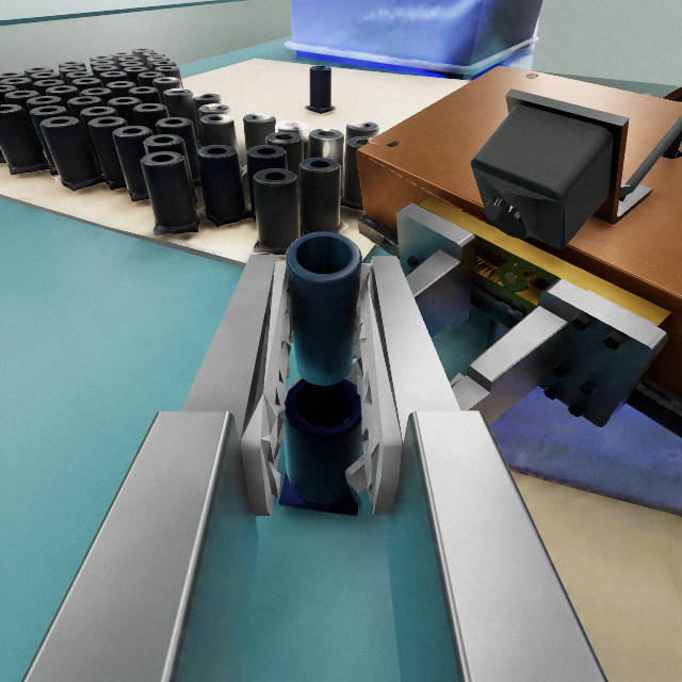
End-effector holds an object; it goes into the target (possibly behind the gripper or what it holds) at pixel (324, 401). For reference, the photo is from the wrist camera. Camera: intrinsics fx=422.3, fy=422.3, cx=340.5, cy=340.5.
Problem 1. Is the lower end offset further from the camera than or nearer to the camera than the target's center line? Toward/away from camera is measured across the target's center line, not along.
Further
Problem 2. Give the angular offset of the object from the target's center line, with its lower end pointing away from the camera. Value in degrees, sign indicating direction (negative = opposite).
11
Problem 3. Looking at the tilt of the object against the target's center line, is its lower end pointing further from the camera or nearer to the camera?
Further
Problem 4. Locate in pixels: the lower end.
[324, 362]
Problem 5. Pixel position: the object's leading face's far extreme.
[324, 339]
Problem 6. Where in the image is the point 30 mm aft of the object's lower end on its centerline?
[323, 259]
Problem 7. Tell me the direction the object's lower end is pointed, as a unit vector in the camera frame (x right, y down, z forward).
[-0.03, 0.61, 0.79]
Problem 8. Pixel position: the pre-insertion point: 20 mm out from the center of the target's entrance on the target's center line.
[326, 335]
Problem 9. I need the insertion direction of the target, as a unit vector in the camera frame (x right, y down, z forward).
[-0.04, 0.74, 0.67]
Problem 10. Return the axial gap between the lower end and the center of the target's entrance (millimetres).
8 mm
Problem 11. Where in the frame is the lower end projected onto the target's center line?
[325, 376]
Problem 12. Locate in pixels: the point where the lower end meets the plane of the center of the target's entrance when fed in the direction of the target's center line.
[323, 388]
